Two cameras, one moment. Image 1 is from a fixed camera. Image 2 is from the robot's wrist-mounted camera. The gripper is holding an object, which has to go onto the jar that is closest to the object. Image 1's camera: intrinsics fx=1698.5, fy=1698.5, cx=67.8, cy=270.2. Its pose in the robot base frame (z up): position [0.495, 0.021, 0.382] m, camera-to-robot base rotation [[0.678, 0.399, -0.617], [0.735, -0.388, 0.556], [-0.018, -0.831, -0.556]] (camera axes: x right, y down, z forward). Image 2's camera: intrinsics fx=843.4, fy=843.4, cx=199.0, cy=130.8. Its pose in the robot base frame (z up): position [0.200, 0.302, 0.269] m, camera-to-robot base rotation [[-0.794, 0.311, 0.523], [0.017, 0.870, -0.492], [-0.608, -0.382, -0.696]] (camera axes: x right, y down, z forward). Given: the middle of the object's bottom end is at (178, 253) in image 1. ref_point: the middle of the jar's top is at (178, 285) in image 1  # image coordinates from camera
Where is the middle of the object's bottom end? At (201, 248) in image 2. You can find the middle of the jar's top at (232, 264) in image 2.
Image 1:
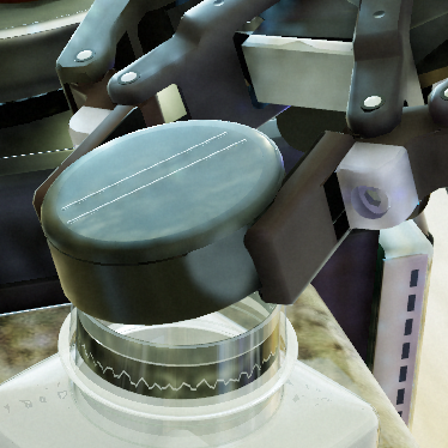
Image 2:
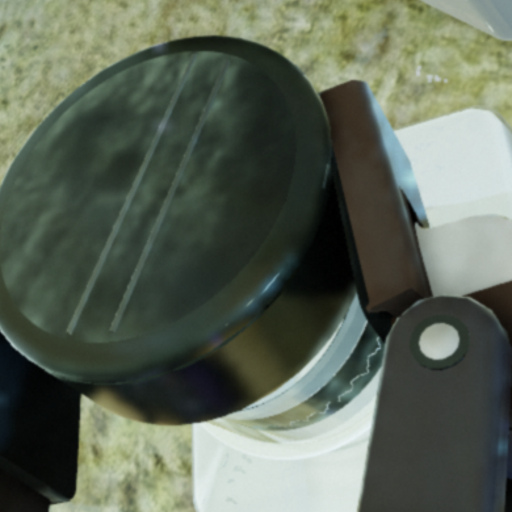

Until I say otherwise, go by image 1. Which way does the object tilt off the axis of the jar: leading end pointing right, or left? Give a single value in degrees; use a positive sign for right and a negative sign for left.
14
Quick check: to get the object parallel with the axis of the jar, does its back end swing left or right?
right
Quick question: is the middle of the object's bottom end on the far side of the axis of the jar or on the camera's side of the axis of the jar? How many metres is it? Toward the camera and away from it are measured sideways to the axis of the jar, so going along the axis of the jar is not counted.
far side, 0.0002 m
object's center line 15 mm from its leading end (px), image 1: (163, 198)
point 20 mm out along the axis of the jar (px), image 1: (180, 211)
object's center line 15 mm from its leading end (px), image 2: (154, 199)
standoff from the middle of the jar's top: 0.0085 m
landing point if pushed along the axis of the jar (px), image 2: (233, 263)
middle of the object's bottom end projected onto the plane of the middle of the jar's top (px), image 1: (178, 285)
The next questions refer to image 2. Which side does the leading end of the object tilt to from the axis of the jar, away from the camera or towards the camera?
away
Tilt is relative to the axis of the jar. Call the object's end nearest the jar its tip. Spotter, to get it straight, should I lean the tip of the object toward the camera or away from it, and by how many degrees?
Toward the camera, 4°
